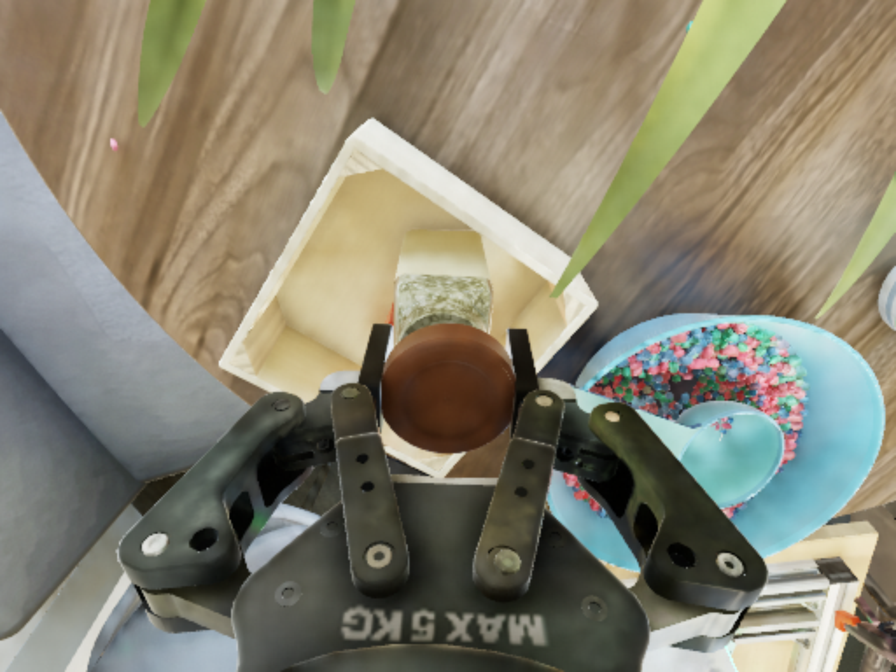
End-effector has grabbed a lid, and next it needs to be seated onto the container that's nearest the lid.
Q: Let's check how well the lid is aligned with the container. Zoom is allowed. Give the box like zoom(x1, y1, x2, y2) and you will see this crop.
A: zoom(330, 250, 550, 470)
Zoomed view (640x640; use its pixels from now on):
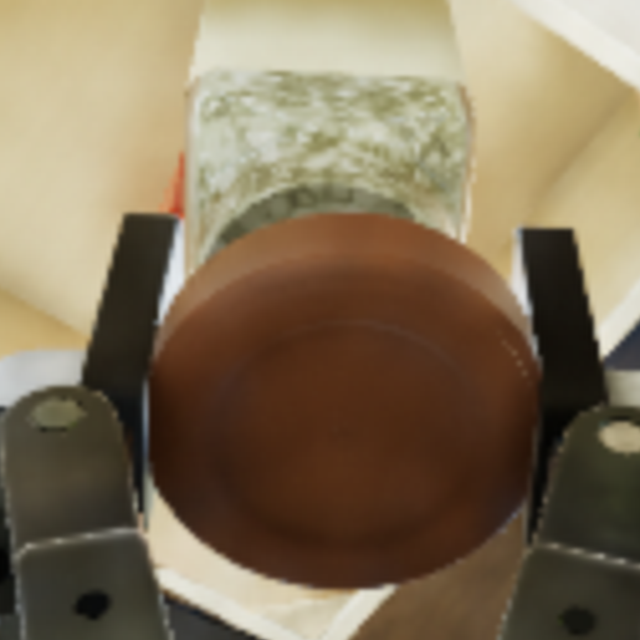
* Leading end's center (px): (344, 380)
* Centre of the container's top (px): (326, 303)
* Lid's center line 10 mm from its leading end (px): (344, 430)
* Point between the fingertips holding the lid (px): (349, 276)
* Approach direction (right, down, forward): [0.00, -0.47, 0.88]
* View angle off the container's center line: 30°
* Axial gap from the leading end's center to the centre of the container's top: 28 mm
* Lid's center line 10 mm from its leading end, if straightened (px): (344, 429)
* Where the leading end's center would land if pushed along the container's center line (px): (343, 265)

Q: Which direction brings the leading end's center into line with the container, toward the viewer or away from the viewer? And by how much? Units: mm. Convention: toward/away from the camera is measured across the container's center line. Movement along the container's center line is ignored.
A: Away, 6 mm

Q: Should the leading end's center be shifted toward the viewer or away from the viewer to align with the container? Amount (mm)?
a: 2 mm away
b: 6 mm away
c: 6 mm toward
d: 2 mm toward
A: b
